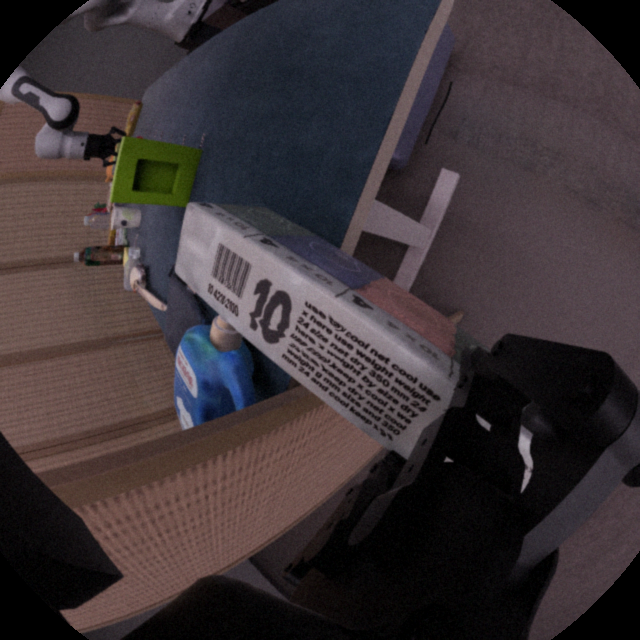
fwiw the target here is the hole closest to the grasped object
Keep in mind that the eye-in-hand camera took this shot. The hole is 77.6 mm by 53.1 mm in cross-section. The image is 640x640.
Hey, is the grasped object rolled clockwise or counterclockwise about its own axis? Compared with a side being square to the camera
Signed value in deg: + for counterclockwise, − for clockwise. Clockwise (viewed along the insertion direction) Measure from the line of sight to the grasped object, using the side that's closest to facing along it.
+26
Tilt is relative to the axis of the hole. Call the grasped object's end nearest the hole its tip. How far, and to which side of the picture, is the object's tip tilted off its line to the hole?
9° to the left
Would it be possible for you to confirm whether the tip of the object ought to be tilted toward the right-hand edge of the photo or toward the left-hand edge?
It ought to be tilted toward the right-hand edge.
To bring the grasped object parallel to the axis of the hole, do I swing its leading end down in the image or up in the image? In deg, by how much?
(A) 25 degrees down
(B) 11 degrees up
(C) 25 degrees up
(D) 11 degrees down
D
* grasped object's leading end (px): (220, 234)
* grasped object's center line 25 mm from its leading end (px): (242, 249)
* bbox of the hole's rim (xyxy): [131, 158, 182, 194]
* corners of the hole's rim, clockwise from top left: (138, 158), (182, 164), (174, 194), (131, 191)
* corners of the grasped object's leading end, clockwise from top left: (186, 200), (263, 206), (244, 259), (171, 270)
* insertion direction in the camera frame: [-0.69, -0.53, 0.50]
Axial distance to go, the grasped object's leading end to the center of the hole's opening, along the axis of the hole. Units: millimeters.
Unclear from nearly end-on: about 262 to 310 mm. A look from the side would settle it.
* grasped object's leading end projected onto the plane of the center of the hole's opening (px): (145, 182)
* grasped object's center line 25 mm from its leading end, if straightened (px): (236, 246)
